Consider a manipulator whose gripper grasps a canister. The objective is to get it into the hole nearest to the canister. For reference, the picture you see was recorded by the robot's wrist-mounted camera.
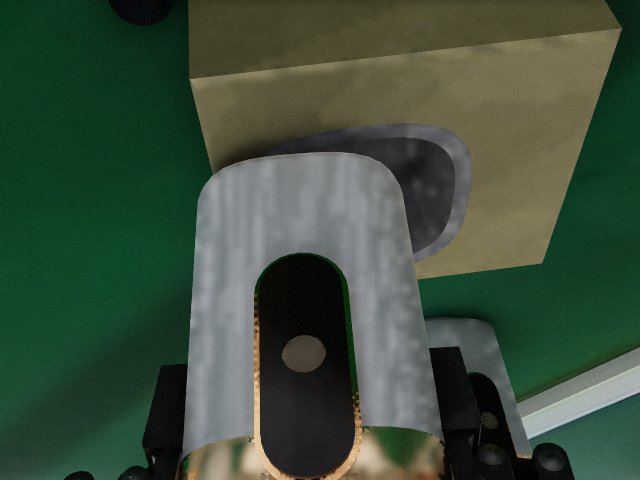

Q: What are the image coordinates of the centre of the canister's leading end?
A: (302, 219)
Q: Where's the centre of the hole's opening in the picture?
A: (359, 209)
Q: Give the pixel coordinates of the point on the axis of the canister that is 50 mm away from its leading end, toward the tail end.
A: (313, 410)
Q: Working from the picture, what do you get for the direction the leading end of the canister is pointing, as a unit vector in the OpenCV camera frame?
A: [-0.06, -0.79, 0.61]
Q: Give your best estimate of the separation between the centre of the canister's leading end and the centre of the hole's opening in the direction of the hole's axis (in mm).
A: 6.1 mm
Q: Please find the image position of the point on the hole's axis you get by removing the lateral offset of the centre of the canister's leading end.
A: (362, 227)
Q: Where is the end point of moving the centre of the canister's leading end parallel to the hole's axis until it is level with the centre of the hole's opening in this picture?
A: (299, 200)
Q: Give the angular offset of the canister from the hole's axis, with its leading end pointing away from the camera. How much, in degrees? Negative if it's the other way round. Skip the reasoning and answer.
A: 0
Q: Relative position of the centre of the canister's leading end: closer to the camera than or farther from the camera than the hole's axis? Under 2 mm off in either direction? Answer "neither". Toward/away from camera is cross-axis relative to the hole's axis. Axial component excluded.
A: Closer
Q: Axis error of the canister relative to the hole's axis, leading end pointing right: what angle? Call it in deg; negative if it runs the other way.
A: +4
